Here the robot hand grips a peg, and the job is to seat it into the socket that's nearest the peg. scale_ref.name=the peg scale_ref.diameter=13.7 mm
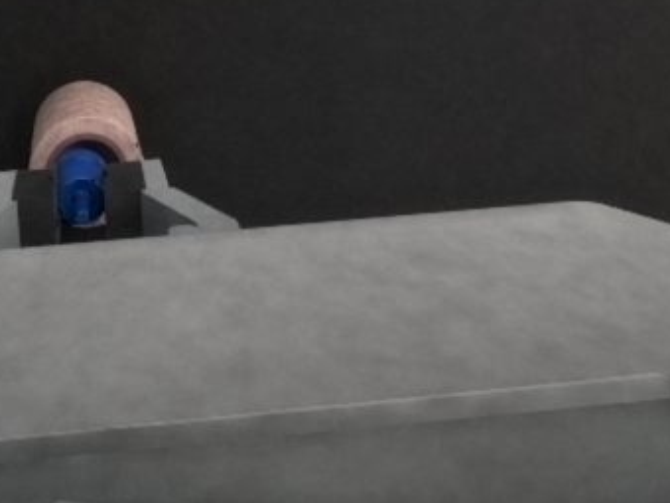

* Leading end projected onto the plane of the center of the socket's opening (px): x=80, y=166
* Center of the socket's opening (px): x=86, y=173
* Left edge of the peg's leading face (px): x=54, y=174
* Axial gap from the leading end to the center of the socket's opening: 3.6 mm
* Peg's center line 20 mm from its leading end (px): x=81, y=214
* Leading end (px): x=80, y=172

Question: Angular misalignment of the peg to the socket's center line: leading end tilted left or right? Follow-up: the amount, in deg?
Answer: Right, 0.8°

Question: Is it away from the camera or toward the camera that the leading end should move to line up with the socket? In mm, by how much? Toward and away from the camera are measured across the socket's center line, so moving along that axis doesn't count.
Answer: Away, 2.1 mm

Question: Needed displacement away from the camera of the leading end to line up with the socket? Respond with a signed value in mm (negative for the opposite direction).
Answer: +2.1
